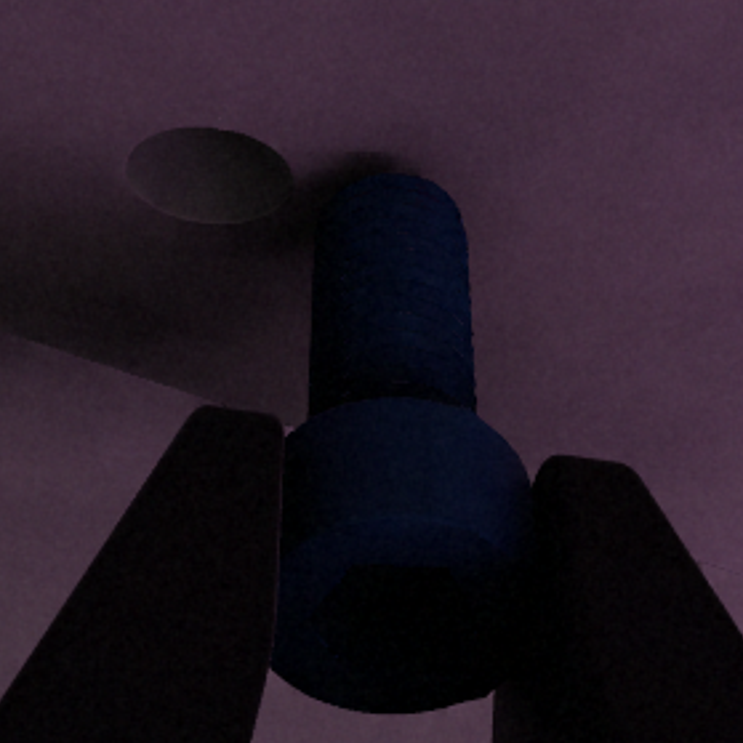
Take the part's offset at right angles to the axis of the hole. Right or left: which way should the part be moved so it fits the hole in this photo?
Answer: left
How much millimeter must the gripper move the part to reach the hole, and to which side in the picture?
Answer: 10.1 mm to the left
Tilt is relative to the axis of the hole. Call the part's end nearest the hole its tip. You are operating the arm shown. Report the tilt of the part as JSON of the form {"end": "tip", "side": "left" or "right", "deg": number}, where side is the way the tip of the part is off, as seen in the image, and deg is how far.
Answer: {"end": "tip", "side": "left", "deg": 1.6}
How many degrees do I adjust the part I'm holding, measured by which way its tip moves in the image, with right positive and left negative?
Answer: 1.6°
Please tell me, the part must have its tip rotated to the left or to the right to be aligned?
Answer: To the right.
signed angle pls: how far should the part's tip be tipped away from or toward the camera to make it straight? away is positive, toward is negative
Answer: -19.4°
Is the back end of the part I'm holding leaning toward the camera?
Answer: Yes.
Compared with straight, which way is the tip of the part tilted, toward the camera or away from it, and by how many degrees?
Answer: Away from the camera, 19.4°
